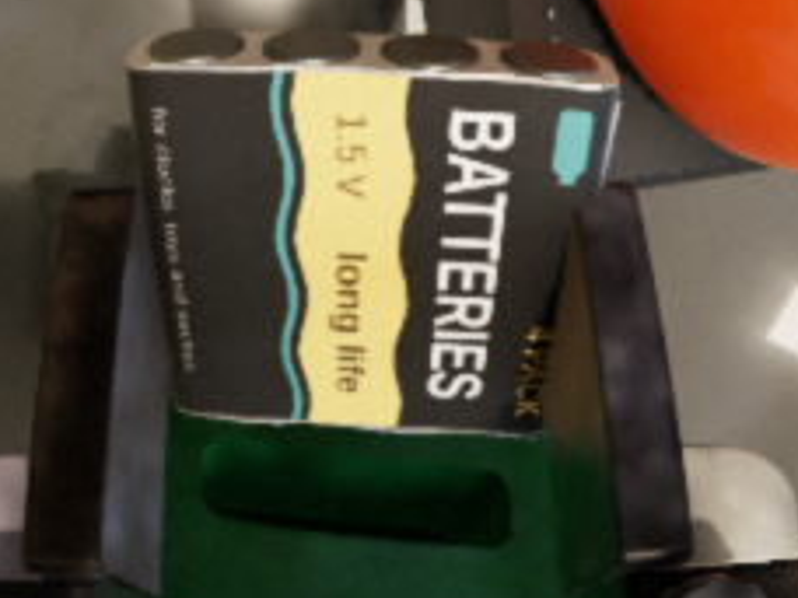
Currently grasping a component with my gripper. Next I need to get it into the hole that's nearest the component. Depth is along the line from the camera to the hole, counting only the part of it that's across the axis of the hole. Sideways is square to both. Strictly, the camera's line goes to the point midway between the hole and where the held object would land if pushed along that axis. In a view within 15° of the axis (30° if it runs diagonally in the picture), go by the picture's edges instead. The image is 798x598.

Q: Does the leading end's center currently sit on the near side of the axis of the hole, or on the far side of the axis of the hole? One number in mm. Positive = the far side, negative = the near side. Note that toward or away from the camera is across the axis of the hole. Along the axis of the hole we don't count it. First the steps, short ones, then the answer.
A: Leading end at (362, 400), hole at (363, 494)
Gap along the axis ≈ 25.5 mm
Pushed straight in, it lands at (315, 489)
Its miss has a component of 19.7 px to the near side
Scale that way ≈ 6.06 px/mm
Offset = 19.7 / 6.06 = 3.3 mm
So: -3.3
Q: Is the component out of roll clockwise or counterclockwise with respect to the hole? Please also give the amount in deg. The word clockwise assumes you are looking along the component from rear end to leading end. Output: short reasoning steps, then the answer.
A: Across its leading end, its midline runs from (177, 388) to (551, 410)
Matched to the hole, that would run from (173, 402) to (548, 396)
So it's rolled about 6° clockwise
So: Clockwise, 6°
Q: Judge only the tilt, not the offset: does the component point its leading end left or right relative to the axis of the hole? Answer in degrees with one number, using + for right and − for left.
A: 20
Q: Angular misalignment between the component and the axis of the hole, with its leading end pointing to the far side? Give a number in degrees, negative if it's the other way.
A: -9
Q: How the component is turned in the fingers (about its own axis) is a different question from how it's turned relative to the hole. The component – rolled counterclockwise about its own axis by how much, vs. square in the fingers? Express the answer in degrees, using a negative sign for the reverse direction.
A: -5
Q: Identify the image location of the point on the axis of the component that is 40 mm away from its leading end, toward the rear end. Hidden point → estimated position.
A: (370, 74)
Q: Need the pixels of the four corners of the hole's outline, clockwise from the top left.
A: (206, 432), (507, 471), (514, 550), (197, 517)
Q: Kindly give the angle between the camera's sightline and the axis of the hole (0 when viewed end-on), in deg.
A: 29°
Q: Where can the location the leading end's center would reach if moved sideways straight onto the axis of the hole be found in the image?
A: (419, 408)
